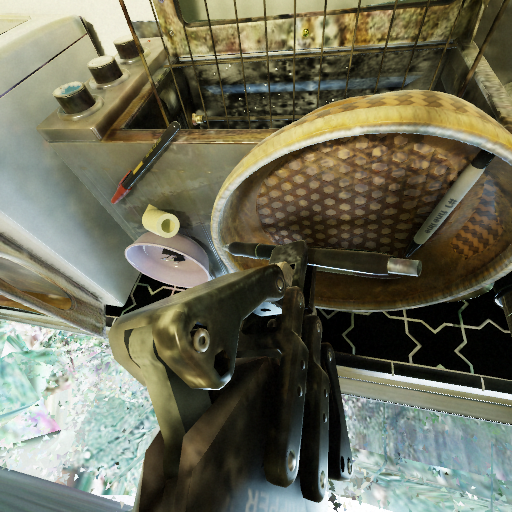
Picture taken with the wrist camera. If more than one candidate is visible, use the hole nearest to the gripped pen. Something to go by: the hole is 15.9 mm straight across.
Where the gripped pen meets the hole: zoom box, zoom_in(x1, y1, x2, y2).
zoom_in(140, 180, 270, 310)
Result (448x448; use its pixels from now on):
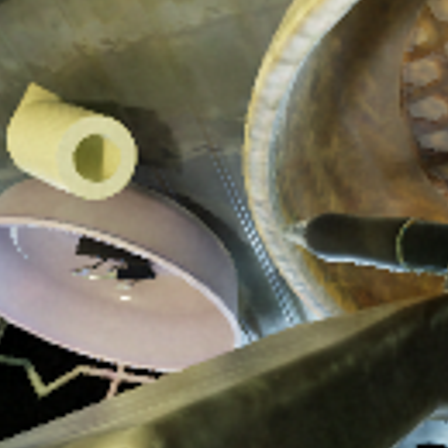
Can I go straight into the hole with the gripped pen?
Not yet. Swing the gripped pen's back end 9 deg down in the image and 6 deg away from the camera, pivoting on its leading end. Then push it straight in.
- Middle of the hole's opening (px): (97, 158)
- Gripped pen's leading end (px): (282, 230)
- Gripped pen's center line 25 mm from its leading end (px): (346, 237)
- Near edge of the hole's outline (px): (75, 149)
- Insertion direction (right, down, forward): [-0.69, -0.25, 0.68]
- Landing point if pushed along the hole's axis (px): (96, 158)
